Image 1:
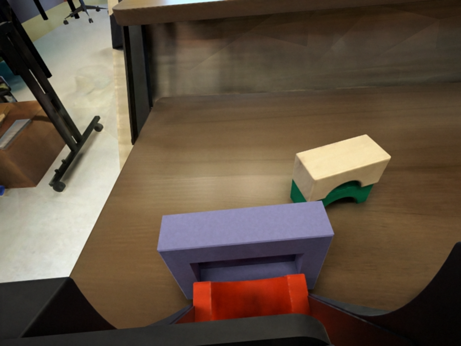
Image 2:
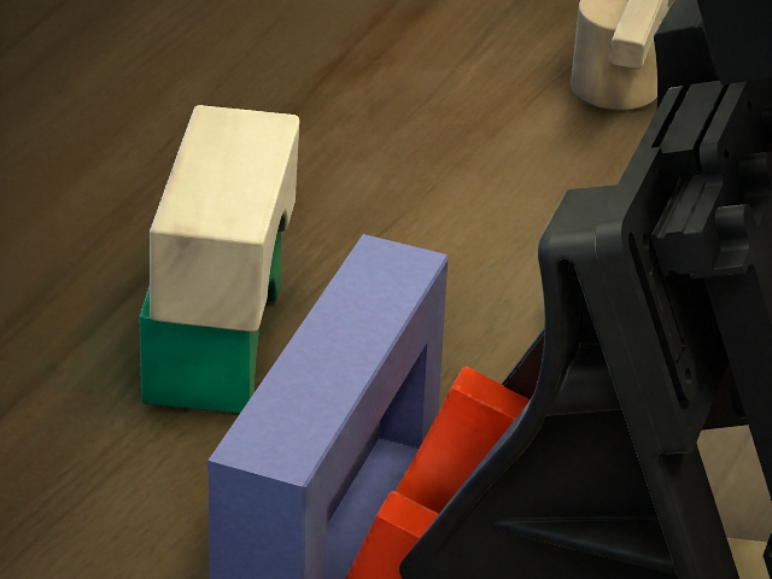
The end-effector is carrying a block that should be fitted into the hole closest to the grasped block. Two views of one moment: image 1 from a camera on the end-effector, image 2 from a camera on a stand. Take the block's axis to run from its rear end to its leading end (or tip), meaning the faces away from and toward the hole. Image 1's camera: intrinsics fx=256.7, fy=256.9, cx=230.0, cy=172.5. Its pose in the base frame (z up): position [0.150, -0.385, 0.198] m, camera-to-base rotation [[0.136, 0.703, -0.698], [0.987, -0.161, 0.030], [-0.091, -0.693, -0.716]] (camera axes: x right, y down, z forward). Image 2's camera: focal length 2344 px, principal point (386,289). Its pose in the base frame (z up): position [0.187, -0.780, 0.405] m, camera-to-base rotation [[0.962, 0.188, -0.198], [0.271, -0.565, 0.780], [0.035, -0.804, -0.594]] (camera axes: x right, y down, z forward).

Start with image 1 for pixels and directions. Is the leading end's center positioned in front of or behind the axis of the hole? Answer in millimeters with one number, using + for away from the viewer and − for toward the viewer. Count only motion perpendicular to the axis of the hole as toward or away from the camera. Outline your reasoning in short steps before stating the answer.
Image 1: leading end at (248,279), hole at (247,271)
Image 2: leading end at (401,477), hole at (377,477)
Let g be the gap along the axis, d the offset away from image 1's camera, and s the offset to the right in image 1
s ≈ -0.2 mm
In image 1 it looks 4.7 mm out along the axis: 0.92 g + 0.39 d = 4.7
In image 2 it looks -1.4 mm across the axis (down is positive): 0.74 d - 0.68 s = -1.4
Solving: g = 6.0 mm, d = -2.1 mm
So: -2.1
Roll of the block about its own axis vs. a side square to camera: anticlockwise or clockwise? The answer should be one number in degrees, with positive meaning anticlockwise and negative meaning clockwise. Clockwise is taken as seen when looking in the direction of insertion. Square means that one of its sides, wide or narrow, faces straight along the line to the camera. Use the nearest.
-1
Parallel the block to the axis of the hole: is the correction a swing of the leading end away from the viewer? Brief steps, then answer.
Leading end at (248,279)
10 mm back along its center line: (250,298)
If it were straight, that would be at (250,297)
The difference has a component of 1.8 px away from the viewer
At about 0.62 px/mm, that's 1.8 / 0.62 = 2.9 mm
Its rear end leans asin(2.9 / 10) = 17° that way, so its leading end points toward the viewer
So: yes
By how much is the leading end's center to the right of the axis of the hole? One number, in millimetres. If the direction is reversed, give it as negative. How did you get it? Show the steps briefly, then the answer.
Leading end at (248,279), hole at (247,271)
Gap along the axis ≈ 6.0 mm
Pushed straight in, it lands at (247,269)
Its miss has a component of 0.3 px to the left
Scale that way ≈ 1.66 px/mm
Offset = 0.3 / 1.66 = 0.2 mm
So: -0.2
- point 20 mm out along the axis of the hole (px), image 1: (251,306)
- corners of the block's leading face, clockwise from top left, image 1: (193,281), (304,273), (295,278), (201,285)
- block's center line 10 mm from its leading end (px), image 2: (439,498)
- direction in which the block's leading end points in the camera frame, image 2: [-0.88, -0.47, 0.09]
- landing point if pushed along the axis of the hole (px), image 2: (377,470)
